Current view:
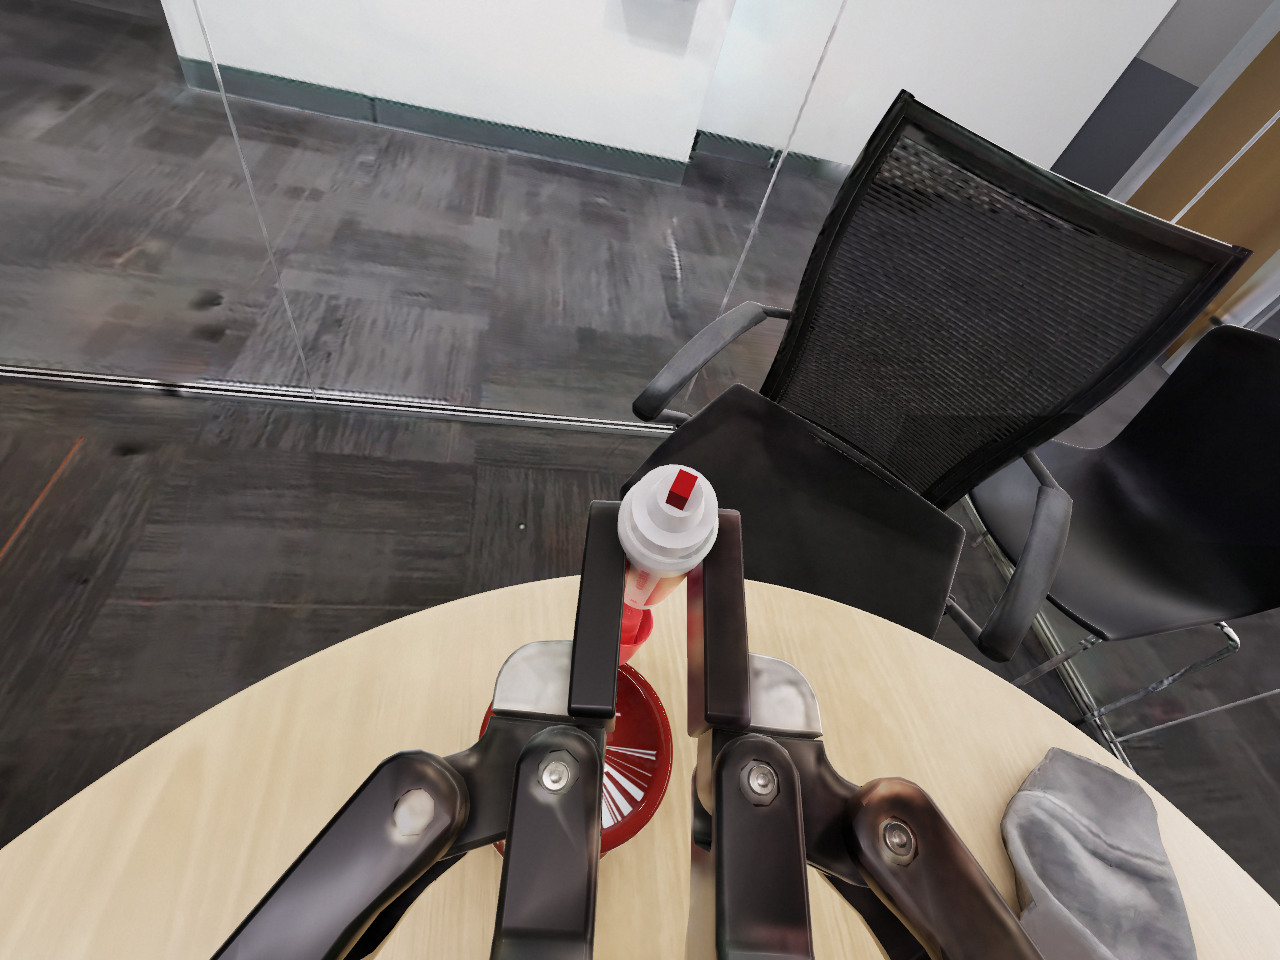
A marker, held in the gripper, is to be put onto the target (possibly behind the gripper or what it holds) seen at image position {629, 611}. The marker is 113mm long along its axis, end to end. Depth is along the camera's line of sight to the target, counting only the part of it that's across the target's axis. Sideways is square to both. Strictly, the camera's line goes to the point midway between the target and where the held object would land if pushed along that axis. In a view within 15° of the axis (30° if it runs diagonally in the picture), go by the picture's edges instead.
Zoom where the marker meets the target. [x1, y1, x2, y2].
[560, 520, 720, 680]
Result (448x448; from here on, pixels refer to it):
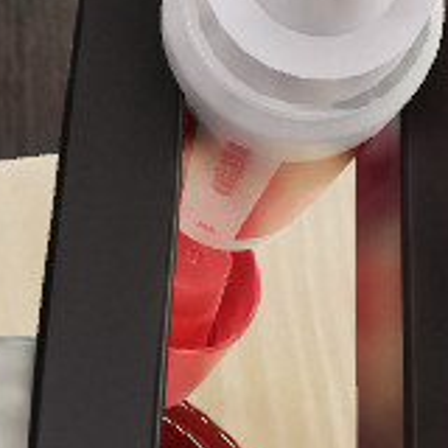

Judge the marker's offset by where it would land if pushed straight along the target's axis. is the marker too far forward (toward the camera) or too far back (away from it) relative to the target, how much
too far back, 9 mm

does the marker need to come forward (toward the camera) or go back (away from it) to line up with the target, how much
forward, 9 mm

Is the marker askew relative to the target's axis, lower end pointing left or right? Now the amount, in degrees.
0°

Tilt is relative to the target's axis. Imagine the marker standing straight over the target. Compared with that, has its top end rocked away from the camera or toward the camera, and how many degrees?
Toward the camera, 25 degrees.

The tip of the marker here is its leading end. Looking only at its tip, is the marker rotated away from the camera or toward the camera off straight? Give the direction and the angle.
Away from the camera, 25°

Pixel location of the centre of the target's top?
(194, 255)

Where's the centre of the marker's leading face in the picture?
(232, 170)

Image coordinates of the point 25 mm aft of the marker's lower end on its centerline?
(244, 141)

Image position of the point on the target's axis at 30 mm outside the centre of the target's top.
(256, 119)

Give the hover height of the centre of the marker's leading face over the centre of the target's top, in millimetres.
6

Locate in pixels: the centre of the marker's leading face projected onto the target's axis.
(205, 230)
